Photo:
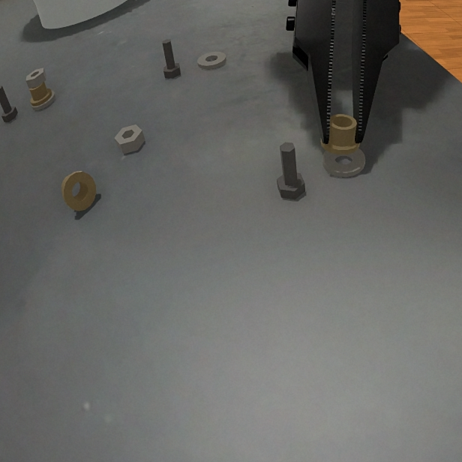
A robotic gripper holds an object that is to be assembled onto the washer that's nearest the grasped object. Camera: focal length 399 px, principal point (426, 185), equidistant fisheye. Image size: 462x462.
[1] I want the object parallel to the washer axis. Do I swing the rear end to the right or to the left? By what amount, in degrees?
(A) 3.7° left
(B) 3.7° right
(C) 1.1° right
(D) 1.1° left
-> A
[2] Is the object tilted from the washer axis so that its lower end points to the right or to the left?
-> left
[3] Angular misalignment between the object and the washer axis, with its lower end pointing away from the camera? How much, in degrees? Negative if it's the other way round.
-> -4.5
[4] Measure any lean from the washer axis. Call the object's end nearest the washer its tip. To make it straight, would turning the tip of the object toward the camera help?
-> No
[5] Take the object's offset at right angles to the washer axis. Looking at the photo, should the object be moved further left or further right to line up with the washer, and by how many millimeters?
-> Further right, 2 mm
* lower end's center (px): (340, 143)
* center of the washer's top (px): (343, 157)
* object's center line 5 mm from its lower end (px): (341, 131)
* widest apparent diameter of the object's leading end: 39 px
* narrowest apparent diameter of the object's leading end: 23 px
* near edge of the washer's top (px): (343, 173)
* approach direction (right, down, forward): [-0.17, 0.70, 0.70]
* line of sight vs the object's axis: 55.0°
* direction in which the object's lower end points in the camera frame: [-0.22, 0.75, 0.62]
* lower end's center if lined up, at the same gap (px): (344, 143)
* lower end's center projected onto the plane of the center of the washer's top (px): (339, 157)
